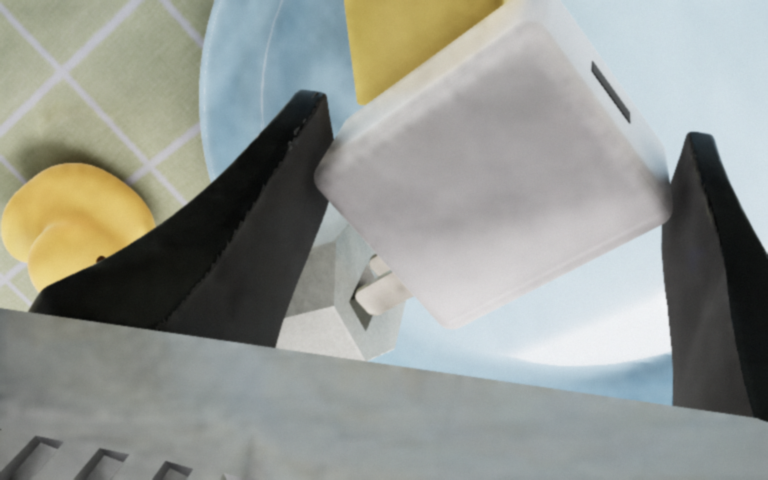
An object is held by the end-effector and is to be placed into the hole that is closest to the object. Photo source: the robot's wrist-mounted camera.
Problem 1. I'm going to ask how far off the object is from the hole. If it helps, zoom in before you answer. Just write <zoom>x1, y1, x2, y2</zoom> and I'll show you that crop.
<zoom>280, 50, 670, 440</zoom>
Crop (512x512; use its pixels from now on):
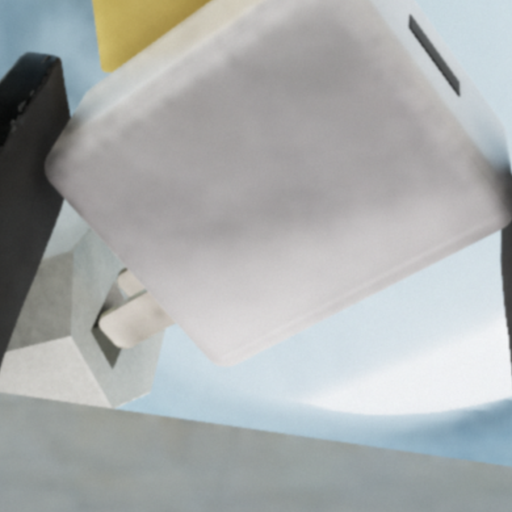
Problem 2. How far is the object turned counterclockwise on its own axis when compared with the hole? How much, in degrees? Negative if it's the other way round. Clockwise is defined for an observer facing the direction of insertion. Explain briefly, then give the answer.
Across its leading end, its midline runs from [103, 297] to [131, 327]
Matched to the hole, that would run from [103, 297] to [131, 327]
So it's rolled about 0°
Final answer: 0
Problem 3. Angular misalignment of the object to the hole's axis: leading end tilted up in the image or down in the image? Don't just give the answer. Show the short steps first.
Leading end at [117, 312]
50 mm back along its center line: [368, 167]
If it were straight, that would be at [407, 240]
The difference has a component of 78.7 px up in the image
At about 6.77 px/mm, that's 78.7 / 6.77 = 11.6 mm
Its tail end leans asin(11.6 / 50) = 13° that way, so its leading end points down in the image
Final answer: down
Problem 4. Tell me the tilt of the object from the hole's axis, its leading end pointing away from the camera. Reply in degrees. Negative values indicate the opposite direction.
6
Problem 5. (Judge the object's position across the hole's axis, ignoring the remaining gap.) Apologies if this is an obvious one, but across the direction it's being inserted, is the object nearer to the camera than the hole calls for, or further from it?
nearer
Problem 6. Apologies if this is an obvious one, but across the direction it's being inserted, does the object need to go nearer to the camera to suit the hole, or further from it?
further
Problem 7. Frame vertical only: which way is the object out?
Toward the top
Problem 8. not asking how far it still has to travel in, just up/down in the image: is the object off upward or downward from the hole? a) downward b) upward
b
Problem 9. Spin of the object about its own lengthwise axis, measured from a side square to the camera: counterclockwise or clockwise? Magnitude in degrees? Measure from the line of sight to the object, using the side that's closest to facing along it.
counterclockwise, 23°
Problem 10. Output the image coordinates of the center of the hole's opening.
[113, 324]
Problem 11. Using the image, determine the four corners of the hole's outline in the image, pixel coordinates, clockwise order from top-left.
[114, 280], [134, 317], [112, 370], [90, 330]
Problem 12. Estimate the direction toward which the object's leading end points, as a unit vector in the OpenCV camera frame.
[-0.74, 0.45, 0.50]
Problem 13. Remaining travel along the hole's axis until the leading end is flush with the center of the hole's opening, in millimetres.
4.0 mm
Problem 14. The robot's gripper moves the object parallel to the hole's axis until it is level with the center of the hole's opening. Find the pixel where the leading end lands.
[97, 317]
